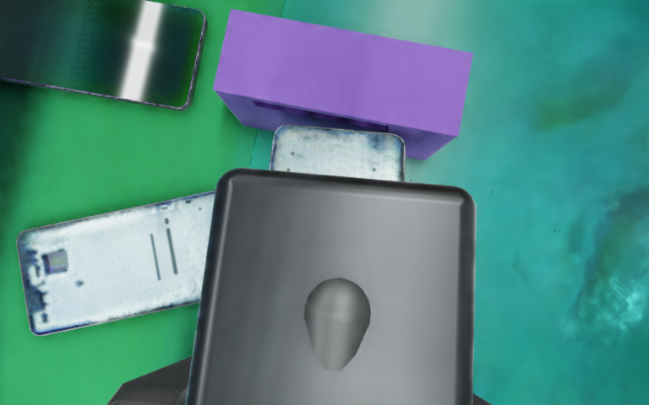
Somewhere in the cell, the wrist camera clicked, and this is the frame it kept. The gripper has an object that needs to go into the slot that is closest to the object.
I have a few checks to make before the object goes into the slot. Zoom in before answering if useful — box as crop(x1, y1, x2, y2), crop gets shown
crop(170, 0, 480, 310)
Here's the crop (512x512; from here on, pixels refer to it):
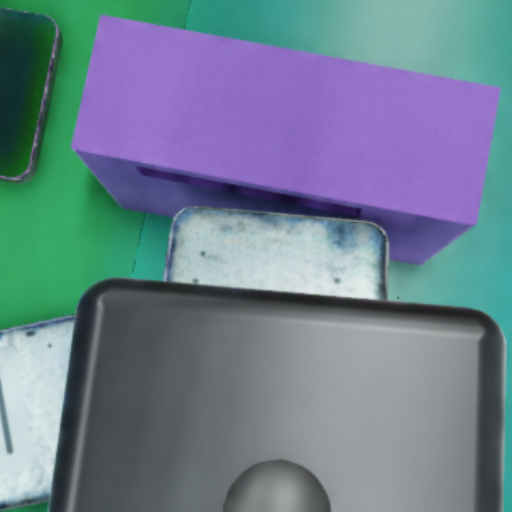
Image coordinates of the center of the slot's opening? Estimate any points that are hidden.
(248, 191)
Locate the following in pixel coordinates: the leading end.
(281, 217)
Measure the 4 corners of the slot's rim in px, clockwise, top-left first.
(135, 165), (362, 208), (358, 216), (141, 175)
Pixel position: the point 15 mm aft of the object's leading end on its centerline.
(277, 255)
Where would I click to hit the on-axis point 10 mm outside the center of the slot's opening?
(243, 218)
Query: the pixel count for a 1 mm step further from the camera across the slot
0.8
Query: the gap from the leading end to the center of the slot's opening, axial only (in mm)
5.3 mm
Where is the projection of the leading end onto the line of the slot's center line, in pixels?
(245, 206)
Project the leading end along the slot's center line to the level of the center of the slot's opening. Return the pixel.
(284, 203)
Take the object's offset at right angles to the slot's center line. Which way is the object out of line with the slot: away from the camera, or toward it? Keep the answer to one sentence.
It is out of line away from the camera.
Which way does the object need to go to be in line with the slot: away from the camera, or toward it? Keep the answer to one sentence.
It needs to go toward the camera.
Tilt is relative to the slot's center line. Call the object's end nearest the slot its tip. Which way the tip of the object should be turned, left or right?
It should be turned to the right.
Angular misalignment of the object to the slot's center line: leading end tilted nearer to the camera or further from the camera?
further
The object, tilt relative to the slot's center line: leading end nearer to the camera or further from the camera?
further
